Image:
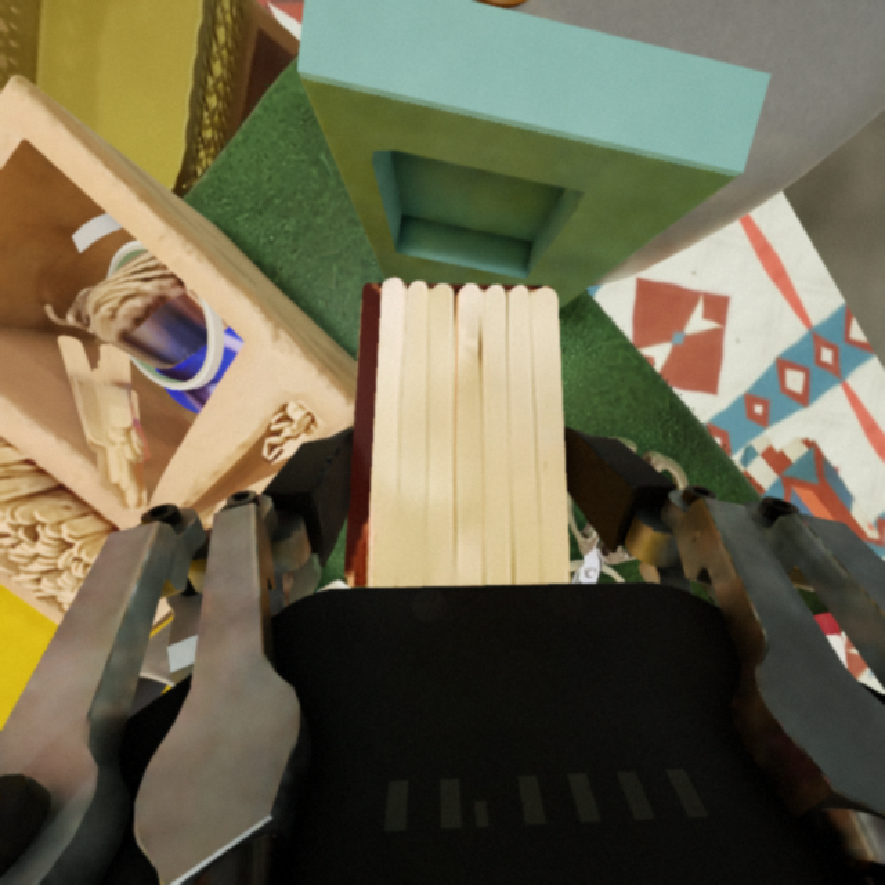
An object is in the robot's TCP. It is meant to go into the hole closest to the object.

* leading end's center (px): (452, 329)
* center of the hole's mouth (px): (468, 230)
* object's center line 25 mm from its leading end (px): (453, 378)
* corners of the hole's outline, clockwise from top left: (366, 144), (588, 193), (525, 279), (396, 252)
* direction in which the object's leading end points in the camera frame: [-0.01, -0.99, 0.15]
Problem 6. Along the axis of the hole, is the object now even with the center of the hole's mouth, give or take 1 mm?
no
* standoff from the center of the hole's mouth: 43.9 mm
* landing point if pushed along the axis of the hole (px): (469, 235)
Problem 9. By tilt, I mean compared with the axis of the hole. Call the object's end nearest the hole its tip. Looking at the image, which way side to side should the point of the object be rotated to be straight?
Right
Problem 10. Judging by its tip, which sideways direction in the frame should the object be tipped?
Right
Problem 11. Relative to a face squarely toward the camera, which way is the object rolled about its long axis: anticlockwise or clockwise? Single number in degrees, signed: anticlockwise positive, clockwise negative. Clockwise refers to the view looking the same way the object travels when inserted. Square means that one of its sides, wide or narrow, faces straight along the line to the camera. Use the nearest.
-5
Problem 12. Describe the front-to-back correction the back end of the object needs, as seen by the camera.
Leaning away from the camera
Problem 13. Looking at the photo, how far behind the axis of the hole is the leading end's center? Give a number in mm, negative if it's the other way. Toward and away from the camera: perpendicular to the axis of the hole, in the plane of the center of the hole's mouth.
3.6
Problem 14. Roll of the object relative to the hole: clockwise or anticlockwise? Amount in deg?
0°
